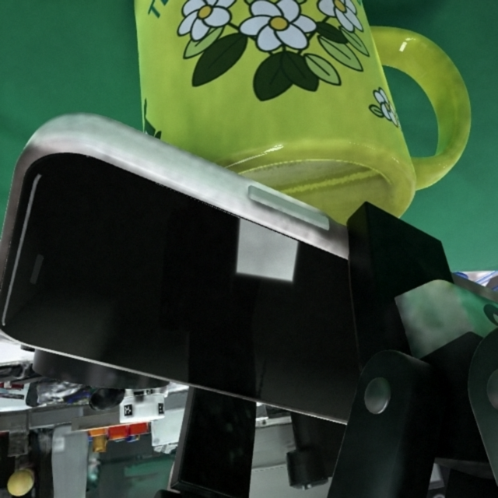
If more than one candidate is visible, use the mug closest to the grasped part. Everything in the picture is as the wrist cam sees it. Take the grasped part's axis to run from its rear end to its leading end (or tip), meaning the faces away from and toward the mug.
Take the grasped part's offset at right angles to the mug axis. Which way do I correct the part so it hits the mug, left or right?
right

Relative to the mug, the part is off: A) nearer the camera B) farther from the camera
A

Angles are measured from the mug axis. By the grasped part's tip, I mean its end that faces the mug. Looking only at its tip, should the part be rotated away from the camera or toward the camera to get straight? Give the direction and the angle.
Toward the camera, 19°

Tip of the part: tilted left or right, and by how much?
Right by 6°

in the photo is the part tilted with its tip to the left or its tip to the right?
right

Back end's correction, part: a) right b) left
a
